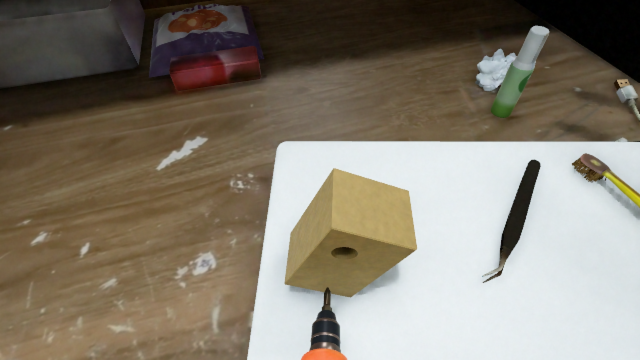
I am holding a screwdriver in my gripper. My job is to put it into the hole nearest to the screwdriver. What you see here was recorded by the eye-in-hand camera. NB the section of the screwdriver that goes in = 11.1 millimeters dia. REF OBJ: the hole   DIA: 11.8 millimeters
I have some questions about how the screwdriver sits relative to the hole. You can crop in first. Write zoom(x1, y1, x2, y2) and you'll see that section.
zoom(240, 190, 410, 360)
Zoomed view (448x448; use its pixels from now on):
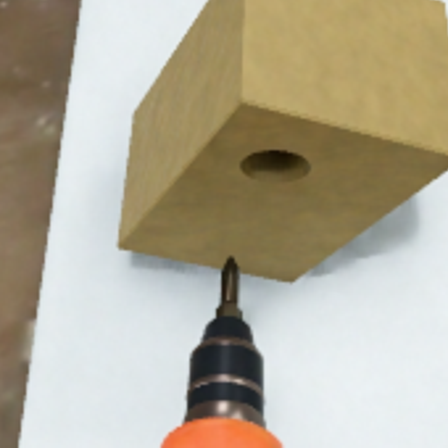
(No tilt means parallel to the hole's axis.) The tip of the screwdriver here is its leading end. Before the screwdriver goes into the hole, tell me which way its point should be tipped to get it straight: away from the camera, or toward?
Toward
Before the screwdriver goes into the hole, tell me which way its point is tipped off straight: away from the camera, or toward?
Away
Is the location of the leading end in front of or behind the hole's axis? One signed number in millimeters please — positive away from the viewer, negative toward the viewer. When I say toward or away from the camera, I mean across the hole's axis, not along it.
6.7
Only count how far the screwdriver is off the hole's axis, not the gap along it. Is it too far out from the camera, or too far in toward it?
Too far out from the camera, 6.7 mm.
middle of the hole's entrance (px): (275, 167)
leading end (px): (231, 257)
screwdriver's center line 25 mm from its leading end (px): (225, 404)
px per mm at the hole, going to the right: 6.0
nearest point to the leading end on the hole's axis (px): (274, 242)
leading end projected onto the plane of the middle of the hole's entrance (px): (233, 183)
